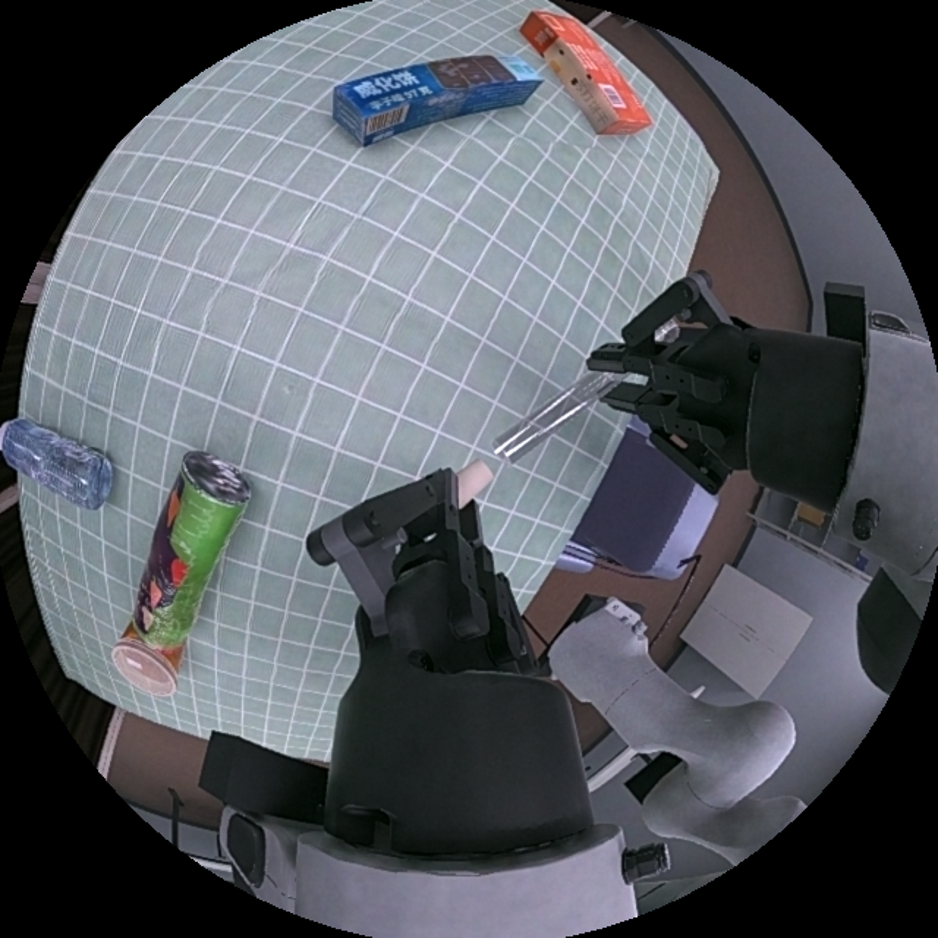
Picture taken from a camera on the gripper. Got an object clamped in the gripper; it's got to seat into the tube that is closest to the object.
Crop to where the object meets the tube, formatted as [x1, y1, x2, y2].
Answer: [430, 390, 580, 540]
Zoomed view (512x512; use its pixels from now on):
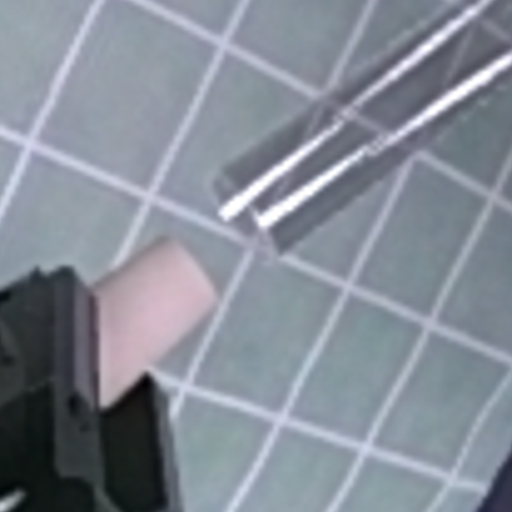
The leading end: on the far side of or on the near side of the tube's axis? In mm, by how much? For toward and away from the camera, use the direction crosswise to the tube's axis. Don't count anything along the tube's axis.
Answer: Hard to tell from this view: probably between 8.0 mm to the near side and 7.0 mm to the far side. A closer look or another angle would help.
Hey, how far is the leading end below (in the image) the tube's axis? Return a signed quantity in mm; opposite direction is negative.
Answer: 1.9
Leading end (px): (193, 267)
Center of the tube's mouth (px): (238, 220)
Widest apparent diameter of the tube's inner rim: 96 px
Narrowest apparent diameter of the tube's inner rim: 24 px
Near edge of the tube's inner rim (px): (248, 212)
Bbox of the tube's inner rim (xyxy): [209, 179, 269, 259]
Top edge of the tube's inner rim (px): (210, 180)
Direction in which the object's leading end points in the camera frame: [0.78, -0.62, 0.10]
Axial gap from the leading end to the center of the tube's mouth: 11.7 mm
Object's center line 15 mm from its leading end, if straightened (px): (124, 317)
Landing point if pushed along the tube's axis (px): (245, 228)
